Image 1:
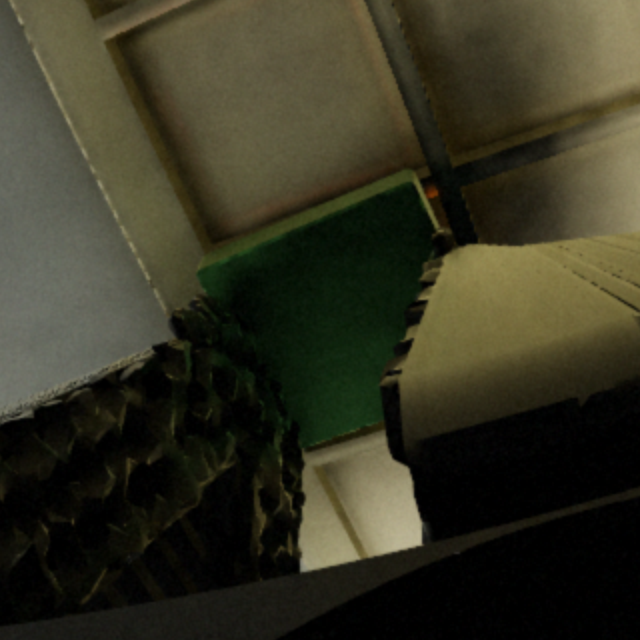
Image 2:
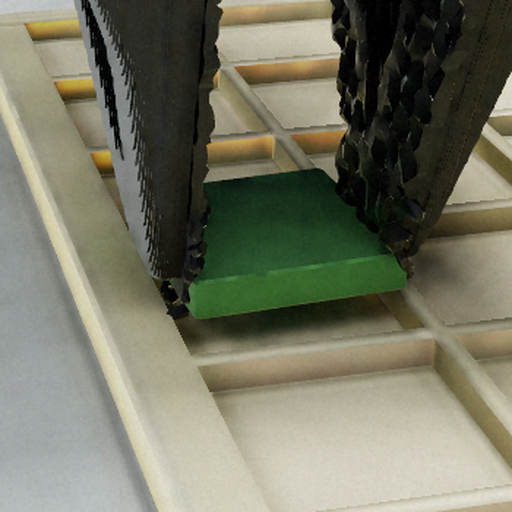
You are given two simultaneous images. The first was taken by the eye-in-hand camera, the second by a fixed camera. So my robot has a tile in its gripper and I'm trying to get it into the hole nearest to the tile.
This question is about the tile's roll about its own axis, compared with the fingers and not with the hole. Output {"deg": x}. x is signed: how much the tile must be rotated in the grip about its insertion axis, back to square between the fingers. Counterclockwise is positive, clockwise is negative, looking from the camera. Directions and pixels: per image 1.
{"deg": -5}
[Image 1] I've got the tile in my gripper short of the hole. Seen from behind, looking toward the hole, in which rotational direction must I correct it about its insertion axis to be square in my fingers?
Clockwise
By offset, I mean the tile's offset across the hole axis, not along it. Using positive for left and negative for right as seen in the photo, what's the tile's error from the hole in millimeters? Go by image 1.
+1.8 mm
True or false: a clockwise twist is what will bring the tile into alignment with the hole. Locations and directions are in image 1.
True
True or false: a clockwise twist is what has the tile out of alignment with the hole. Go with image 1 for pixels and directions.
False
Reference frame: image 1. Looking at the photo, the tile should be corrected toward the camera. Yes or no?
No
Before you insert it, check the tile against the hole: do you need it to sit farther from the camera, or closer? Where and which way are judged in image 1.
Farther
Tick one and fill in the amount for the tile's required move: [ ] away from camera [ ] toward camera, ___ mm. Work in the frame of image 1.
Away from camera, 4.3 mm
